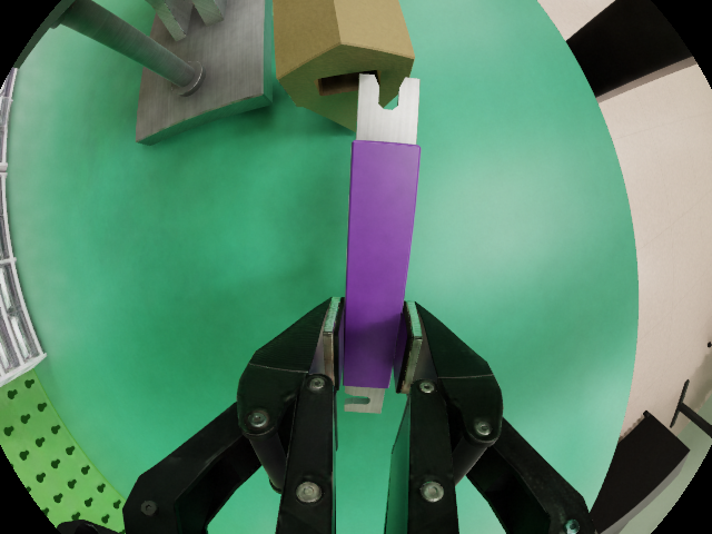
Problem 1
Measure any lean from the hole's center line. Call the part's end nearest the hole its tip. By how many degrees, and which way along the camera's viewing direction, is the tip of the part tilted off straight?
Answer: 12° toward the camera

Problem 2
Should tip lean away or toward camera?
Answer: away

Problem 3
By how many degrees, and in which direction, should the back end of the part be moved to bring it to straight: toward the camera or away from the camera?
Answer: 12°, toward the camera

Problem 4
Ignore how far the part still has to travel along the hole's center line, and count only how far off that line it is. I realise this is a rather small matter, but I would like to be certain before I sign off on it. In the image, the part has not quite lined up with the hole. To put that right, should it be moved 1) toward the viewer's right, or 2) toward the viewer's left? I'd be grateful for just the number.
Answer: 2

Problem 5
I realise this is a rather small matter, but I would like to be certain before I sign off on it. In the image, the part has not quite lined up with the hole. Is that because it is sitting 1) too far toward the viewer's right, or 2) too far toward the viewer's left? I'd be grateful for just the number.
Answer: 1

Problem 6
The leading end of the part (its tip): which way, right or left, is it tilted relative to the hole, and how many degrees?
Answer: Right, 12°

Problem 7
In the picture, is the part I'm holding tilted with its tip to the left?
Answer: No

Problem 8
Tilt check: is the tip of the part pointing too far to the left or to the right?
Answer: right

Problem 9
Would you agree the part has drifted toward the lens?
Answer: Yes

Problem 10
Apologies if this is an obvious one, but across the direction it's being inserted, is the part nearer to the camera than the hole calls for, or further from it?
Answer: nearer
